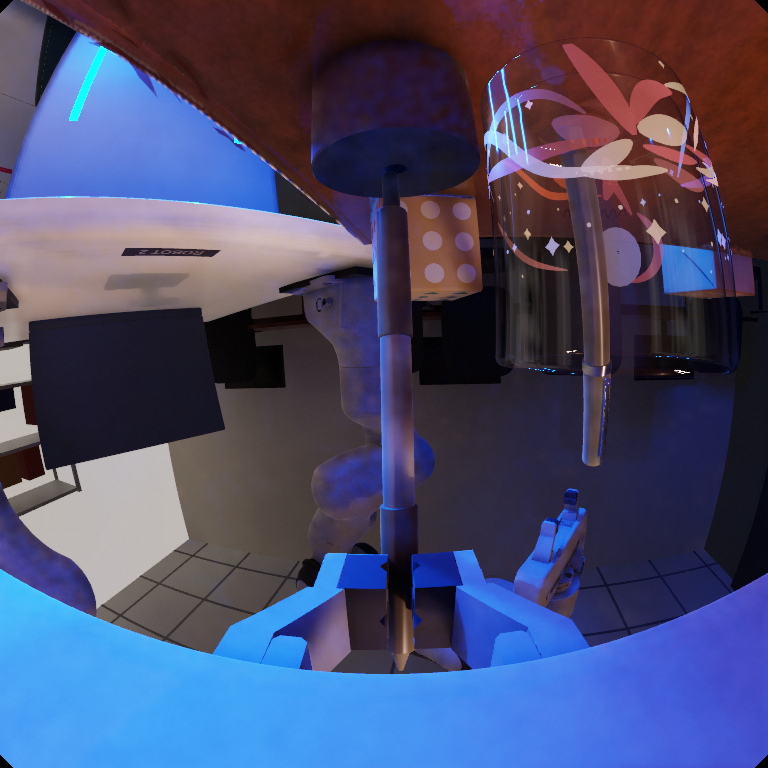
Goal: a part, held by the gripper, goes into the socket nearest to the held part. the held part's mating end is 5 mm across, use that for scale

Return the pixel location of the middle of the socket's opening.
[396, 169]
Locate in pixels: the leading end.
[390, 175]
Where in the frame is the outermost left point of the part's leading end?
[382, 175]
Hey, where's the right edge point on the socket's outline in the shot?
[407, 168]
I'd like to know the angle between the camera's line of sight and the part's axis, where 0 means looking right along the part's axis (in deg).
51°
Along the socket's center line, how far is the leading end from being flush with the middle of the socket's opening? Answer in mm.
1 mm
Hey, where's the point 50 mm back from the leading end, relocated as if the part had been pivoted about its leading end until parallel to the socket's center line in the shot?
[398, 338]
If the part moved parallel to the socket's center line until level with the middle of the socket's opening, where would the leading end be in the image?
[390, 172]
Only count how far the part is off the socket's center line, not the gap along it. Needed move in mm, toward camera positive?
3 mm
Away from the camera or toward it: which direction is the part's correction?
Toward the camera.
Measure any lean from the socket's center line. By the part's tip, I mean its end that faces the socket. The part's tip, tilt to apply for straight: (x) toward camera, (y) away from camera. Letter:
x
